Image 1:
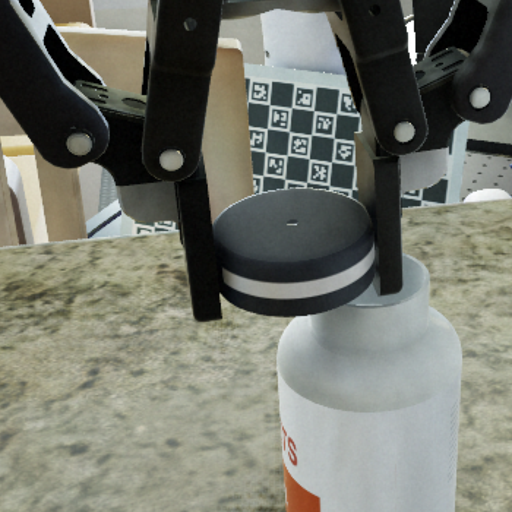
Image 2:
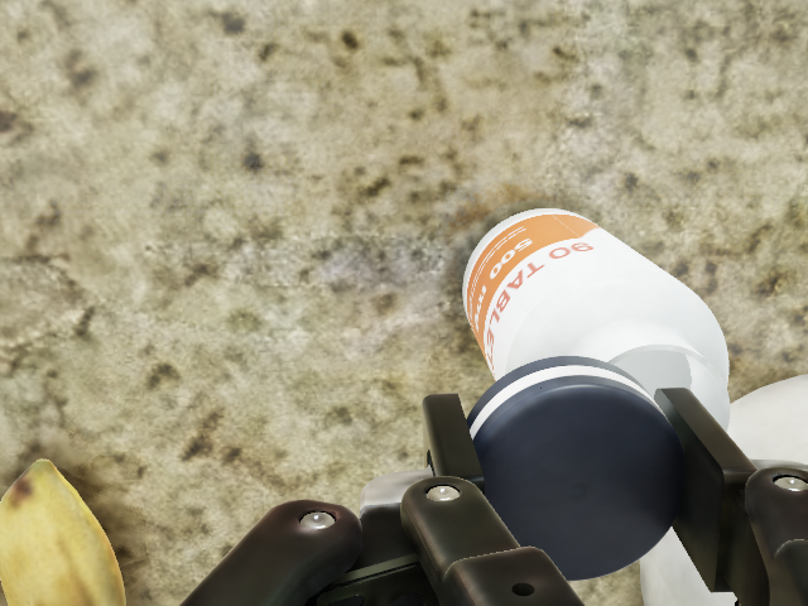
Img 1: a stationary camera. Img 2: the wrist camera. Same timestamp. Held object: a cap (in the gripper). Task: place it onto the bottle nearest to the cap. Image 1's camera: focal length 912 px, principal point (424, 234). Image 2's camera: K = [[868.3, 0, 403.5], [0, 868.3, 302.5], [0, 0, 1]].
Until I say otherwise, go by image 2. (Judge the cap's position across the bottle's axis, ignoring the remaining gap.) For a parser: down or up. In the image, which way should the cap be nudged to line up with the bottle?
up

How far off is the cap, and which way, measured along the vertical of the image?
3.7 mm toward the bottom

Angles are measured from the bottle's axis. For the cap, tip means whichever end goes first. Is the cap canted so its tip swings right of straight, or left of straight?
Right

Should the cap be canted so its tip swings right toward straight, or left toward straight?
Left

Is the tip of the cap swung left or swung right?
It's swung right.

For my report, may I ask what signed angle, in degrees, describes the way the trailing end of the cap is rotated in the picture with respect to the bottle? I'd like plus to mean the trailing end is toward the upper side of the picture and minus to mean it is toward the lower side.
-2°

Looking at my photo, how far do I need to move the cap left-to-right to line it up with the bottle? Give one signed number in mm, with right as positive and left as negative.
+19.5 mm

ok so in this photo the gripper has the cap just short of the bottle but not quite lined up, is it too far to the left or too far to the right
too far to the left
